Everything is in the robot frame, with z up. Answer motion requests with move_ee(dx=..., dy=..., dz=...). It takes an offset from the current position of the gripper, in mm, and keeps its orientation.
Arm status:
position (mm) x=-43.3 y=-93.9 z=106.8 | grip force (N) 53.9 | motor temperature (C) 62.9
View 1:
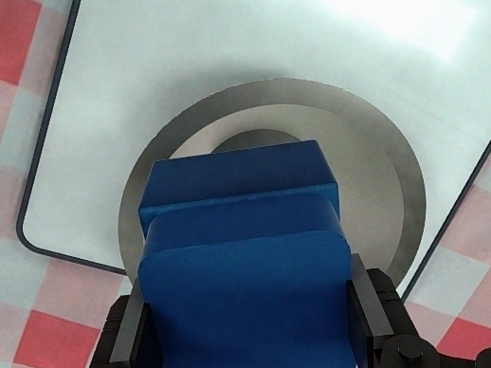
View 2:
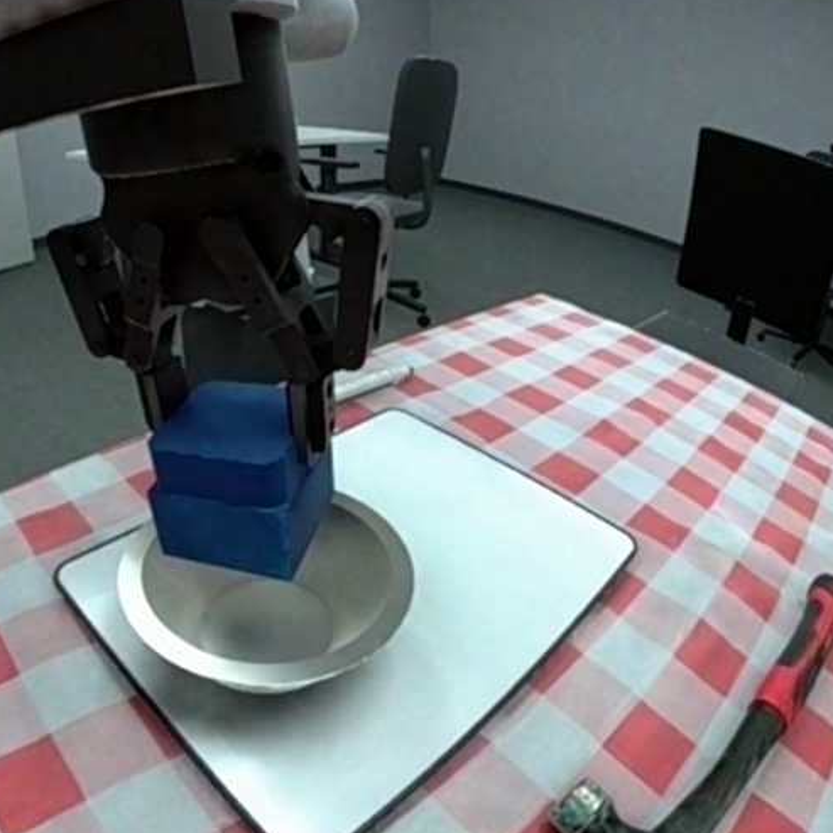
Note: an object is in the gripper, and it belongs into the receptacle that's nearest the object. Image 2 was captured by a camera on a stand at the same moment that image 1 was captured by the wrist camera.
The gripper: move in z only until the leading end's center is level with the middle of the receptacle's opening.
move_ee(dx=0.0, dy=0.0, dz=-9.1)
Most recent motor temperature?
62.9 C
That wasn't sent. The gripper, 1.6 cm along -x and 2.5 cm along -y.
move_ee(dx=-16.0, dy=-25.0, dz=0.0)
